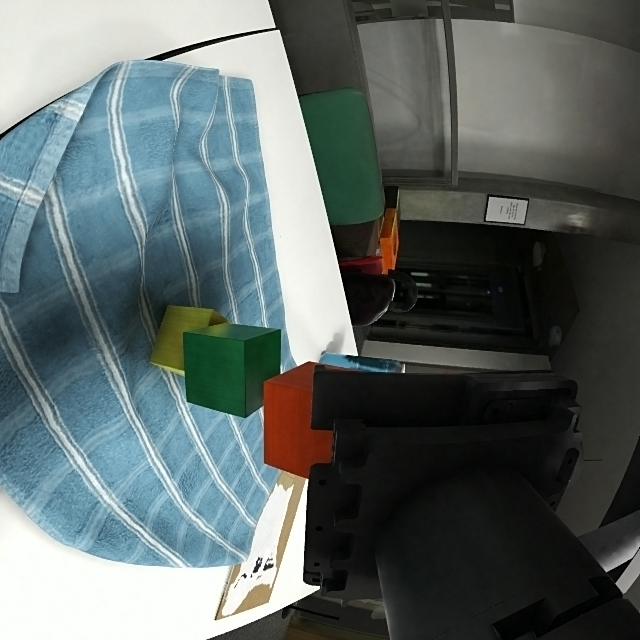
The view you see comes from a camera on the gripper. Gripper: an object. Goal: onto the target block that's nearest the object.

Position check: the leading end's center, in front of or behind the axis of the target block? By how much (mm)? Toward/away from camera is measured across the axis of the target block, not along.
13.7 mm in front

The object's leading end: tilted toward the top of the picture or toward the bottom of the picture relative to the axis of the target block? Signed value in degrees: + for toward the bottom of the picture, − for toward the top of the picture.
-4

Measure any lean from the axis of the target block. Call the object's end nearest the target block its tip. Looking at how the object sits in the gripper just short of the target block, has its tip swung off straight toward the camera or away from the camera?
Its tip has swung 5° away from the camera.

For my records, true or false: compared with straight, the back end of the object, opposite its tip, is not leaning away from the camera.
True

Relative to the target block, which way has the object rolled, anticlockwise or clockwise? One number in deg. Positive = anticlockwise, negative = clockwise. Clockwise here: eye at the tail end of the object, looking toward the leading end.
0

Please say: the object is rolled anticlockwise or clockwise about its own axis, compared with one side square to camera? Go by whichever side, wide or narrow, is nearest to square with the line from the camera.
anticlockwise

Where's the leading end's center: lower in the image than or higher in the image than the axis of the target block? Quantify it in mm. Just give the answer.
21.6 mm lower

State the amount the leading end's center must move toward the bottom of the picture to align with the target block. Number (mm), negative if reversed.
-21.6
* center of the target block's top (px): [264, 371]
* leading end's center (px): [286, 409]
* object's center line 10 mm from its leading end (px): [301, 413]
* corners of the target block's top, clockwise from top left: [244, 340], [281, 328], [281, 394], [246, 419]
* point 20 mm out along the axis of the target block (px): [292, 375]
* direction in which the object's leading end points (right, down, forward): [-0.90, -0.11, 0.42]

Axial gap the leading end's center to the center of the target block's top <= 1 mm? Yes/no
no
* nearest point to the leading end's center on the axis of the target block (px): [300, 376]
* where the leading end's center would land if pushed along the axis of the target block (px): [249, 401]
